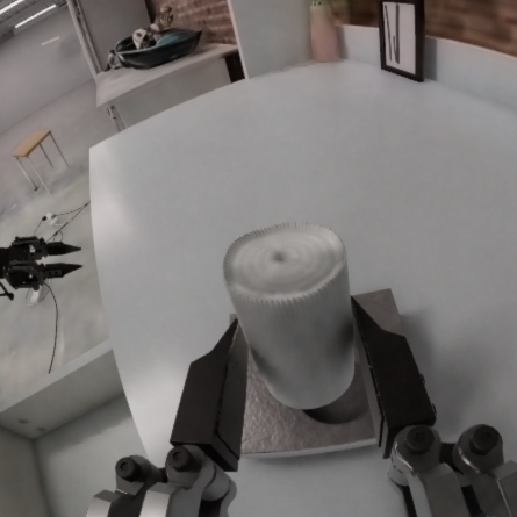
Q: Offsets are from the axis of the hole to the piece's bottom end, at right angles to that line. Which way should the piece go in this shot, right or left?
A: It should go right.
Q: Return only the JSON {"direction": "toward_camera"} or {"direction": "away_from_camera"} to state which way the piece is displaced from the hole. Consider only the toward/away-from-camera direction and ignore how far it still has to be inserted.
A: {"direction": "away_from_camera"}
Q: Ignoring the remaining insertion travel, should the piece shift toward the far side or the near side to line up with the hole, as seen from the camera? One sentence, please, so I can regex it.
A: It should shift toward the near side.
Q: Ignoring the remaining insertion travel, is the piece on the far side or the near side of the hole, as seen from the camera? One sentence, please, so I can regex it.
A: It is on the far side.
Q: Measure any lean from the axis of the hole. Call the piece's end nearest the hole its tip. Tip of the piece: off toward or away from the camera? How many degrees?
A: Toward, 12°
